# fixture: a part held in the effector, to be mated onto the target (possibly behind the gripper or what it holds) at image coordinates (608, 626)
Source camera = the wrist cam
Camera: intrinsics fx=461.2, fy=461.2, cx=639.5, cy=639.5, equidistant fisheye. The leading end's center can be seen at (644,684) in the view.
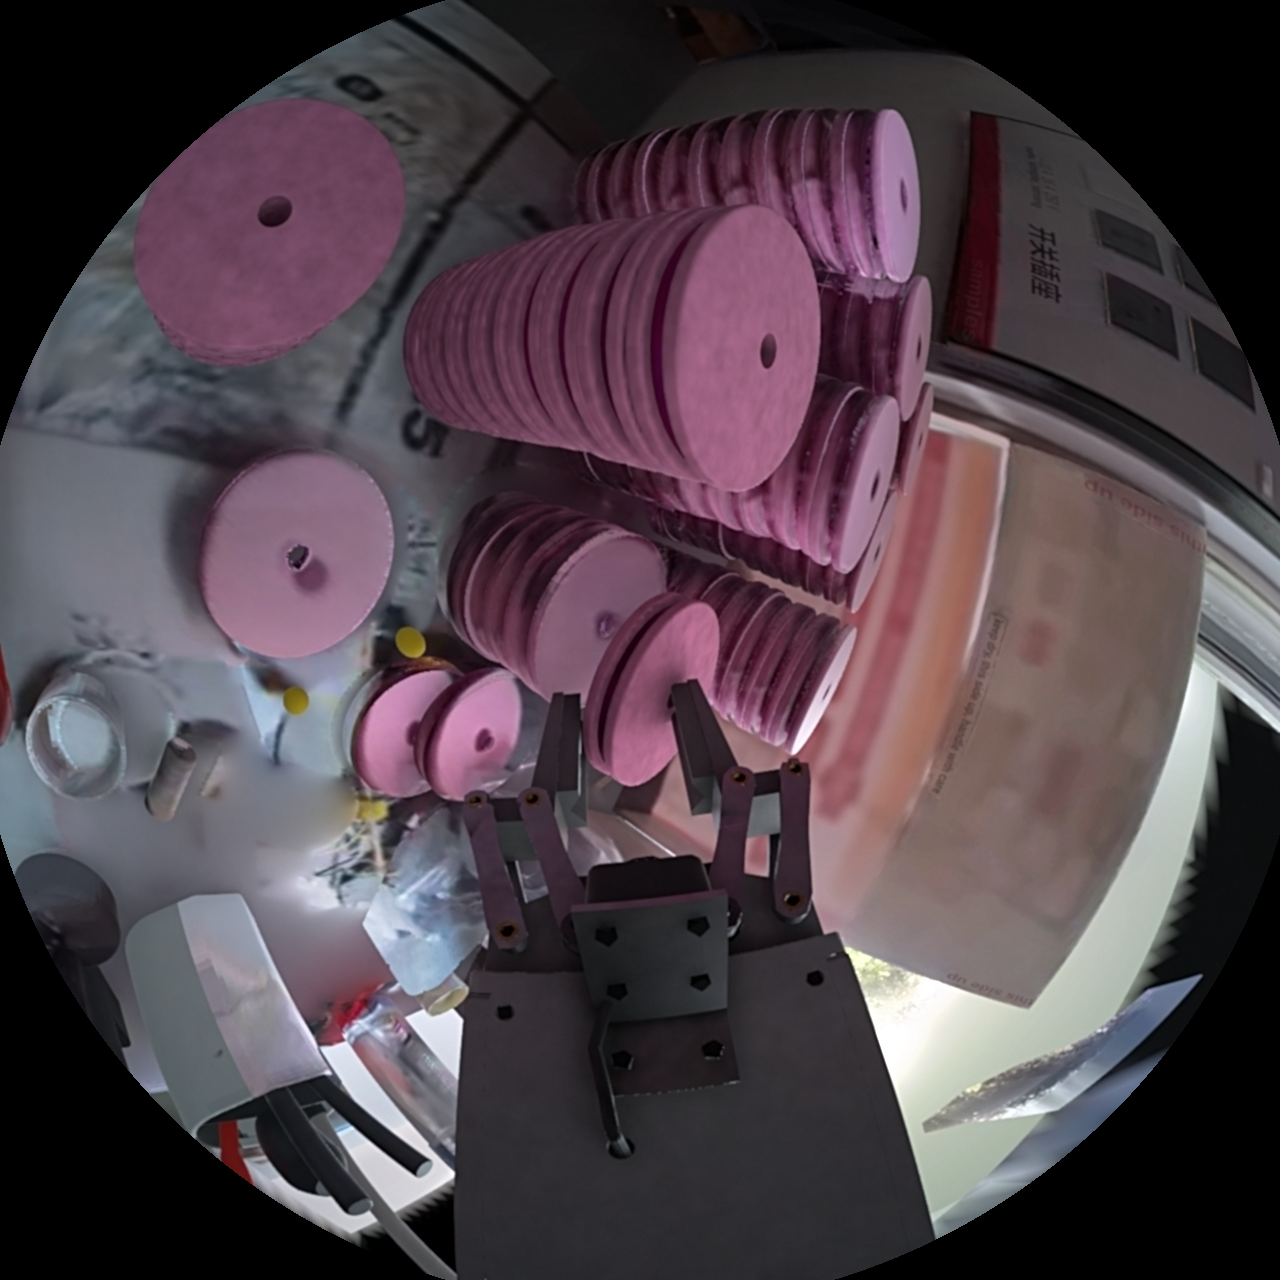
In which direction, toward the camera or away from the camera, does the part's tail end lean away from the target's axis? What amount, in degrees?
Away, 0.9°
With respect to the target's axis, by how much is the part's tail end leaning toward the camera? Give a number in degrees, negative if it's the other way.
-0.9
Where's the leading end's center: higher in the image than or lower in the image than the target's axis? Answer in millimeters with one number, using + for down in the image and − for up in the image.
14.9
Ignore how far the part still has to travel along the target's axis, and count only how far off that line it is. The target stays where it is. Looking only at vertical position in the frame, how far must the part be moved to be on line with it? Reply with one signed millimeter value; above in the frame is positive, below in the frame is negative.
+14.9 mm
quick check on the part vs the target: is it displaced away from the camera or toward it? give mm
away from the camera, 12.1 mm
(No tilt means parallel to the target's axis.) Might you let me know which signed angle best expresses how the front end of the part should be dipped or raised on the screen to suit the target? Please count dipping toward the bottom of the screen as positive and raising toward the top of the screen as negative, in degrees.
-5.8°
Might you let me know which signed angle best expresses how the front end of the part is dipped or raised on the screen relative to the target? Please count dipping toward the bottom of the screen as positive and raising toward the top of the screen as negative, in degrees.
+5.8°
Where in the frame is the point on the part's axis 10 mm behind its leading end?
(662,692)
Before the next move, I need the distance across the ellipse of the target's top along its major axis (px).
191 px
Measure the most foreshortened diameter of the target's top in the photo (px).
109 px
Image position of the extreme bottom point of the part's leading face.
(604,770)
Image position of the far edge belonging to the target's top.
(646,651)
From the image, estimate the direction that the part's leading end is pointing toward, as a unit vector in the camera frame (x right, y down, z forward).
[-0.82, -0.33, 0.47]
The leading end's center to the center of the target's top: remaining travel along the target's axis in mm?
24.8 mm
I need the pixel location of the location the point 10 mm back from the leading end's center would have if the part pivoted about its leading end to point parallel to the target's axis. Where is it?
(661,694)
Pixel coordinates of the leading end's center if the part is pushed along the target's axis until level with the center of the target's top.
(605,660)
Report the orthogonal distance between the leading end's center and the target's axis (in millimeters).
19.2 mm
